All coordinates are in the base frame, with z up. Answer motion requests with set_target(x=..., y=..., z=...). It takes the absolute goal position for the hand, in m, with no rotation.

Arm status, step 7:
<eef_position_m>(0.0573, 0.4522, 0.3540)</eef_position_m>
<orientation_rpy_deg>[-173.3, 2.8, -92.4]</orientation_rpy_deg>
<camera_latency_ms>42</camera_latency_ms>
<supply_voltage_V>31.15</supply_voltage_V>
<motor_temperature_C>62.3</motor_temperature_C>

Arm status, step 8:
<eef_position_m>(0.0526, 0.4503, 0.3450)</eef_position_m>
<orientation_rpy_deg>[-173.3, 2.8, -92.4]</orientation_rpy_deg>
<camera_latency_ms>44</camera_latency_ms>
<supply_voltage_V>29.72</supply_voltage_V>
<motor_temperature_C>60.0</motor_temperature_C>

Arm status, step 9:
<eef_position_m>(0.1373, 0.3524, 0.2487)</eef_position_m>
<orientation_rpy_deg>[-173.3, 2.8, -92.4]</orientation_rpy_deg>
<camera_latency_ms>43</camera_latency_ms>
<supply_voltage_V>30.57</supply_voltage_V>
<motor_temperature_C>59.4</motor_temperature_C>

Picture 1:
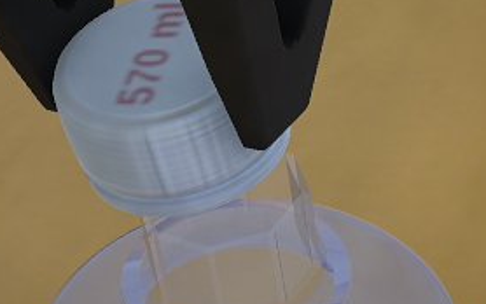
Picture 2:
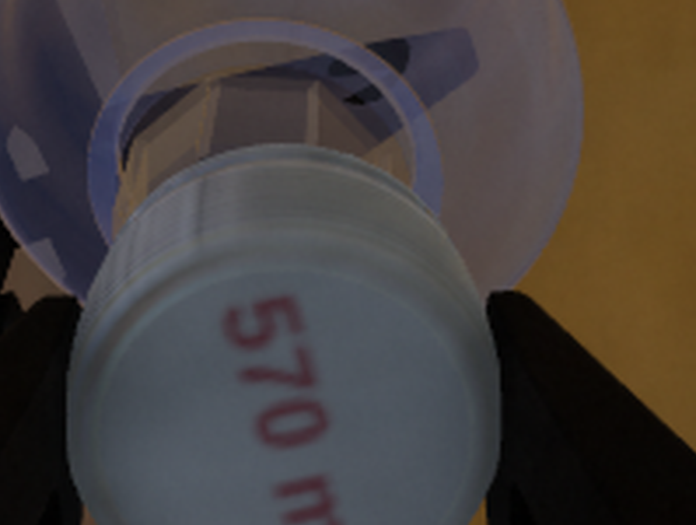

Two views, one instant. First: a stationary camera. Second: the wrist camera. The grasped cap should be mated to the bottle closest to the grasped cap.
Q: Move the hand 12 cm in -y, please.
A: set_target(x=0.1373, y=0.2324, z=0.2487)
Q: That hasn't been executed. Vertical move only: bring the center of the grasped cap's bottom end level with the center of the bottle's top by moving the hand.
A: set_target(x=0.1373, y=0.3524, z=0.2388)
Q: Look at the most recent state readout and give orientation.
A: [-173.3, 2.8, -92.4]
